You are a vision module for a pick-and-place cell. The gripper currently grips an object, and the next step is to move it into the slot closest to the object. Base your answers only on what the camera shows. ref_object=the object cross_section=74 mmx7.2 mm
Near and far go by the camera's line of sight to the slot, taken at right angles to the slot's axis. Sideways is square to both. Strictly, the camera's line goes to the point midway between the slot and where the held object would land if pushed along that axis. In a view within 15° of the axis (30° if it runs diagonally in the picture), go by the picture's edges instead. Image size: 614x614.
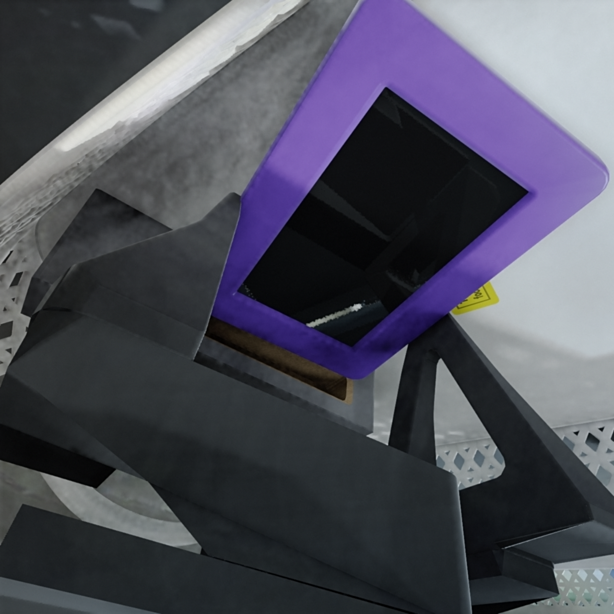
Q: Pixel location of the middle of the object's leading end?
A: (276, 339)
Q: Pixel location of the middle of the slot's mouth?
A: (264, 349)
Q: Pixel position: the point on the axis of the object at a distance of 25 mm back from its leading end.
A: (313, 299)
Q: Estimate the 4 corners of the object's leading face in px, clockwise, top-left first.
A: (189, 290), (354, 368), (354, 382), (183, 304)
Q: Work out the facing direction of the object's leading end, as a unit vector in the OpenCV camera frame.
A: [-0.53, 0.57, 0.63]
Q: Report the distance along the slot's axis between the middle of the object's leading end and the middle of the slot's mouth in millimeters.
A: 8 mm
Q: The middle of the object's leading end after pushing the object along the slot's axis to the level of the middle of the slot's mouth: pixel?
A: (265, 348)
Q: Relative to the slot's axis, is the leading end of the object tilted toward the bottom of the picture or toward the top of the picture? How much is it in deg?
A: 5° down
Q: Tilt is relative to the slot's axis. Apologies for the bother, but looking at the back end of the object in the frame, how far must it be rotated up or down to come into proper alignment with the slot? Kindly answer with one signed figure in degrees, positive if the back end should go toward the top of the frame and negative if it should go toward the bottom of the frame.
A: -5°
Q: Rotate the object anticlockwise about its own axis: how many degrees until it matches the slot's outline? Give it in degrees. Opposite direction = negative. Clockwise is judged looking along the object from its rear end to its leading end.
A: 1
